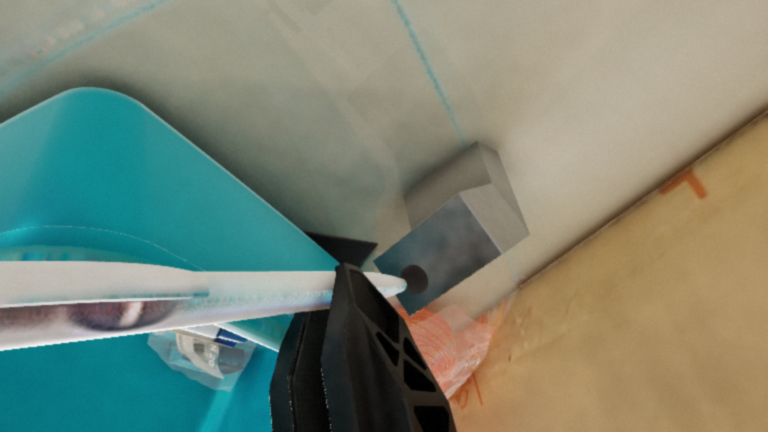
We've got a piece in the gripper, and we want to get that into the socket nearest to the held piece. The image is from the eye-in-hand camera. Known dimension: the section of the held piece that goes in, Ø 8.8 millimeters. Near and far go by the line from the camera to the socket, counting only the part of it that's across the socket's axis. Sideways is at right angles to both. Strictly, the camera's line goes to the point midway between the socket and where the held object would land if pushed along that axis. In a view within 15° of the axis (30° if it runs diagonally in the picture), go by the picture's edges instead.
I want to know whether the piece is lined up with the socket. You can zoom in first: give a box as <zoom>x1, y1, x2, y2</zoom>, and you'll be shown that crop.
<zoom>360, 220, 460, 320</zoom>
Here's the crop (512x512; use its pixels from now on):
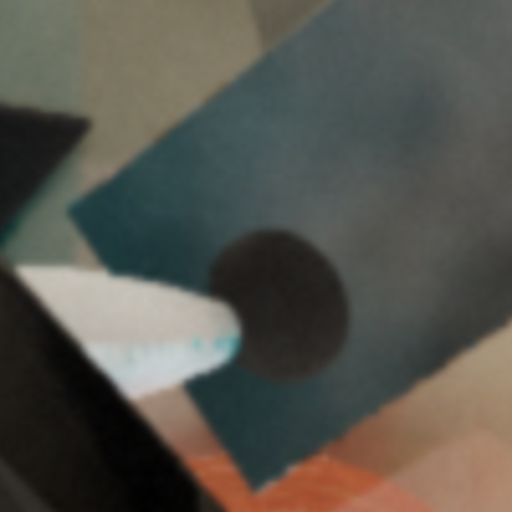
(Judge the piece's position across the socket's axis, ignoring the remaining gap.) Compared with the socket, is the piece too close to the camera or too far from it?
Too far
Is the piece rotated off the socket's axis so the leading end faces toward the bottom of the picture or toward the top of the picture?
Down
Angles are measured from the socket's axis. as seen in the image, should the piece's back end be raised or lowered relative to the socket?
it should be lowered.
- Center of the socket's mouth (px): (277, 306)
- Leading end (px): (219, 332)
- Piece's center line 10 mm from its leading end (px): (128, 337)
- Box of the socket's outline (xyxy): [207, 229, 349, 382]
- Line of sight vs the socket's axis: 30°
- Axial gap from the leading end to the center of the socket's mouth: 3.9 mm
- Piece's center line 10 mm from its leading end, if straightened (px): (142, 375)
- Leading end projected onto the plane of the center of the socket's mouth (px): (247, 316)
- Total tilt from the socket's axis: 13°
